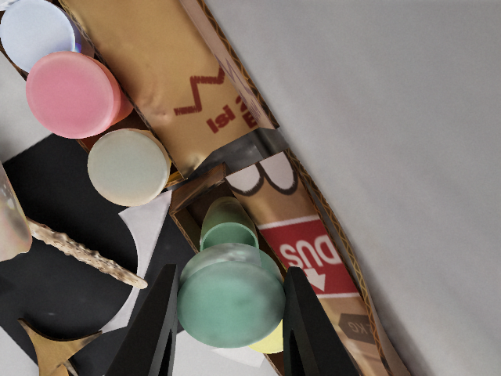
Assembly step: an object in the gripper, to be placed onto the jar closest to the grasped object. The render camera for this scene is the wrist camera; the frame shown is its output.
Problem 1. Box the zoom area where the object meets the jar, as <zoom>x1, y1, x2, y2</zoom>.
<zoom>130, 156, 350, 376</zoom>
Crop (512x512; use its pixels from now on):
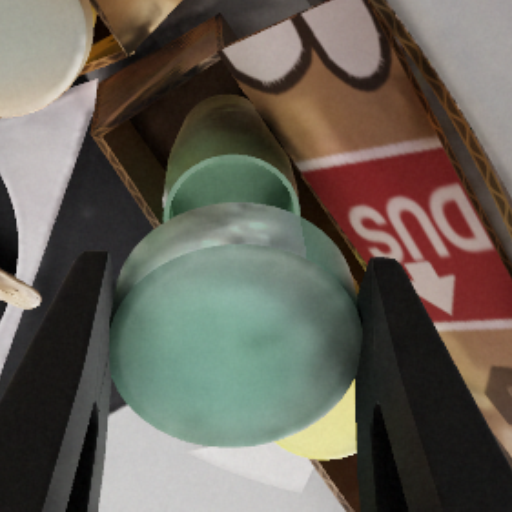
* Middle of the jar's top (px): (232, 219)
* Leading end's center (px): (235, 304)
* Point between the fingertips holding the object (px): (239, 275)
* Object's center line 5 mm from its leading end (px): (236, 330)
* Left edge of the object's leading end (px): (114, 313)
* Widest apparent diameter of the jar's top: 138 px
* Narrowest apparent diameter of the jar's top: 126 px
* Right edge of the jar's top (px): (300, 213)
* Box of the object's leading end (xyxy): [115, 200, 354, 396]
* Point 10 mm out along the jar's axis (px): (234, 243)
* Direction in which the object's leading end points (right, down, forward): [-0.07, -0.37, 0.93]
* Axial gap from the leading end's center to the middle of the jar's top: 43.6 mm
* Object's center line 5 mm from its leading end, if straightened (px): (236, 325)
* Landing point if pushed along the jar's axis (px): (227, 178)
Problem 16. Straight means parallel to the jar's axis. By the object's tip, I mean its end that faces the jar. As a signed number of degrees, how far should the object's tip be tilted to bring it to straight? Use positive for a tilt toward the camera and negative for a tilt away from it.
-7.9°
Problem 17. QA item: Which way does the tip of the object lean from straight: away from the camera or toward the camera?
The tip leans 7.9° toward the camera.
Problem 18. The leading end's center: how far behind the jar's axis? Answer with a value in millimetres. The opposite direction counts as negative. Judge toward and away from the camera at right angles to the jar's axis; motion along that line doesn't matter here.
-8.0
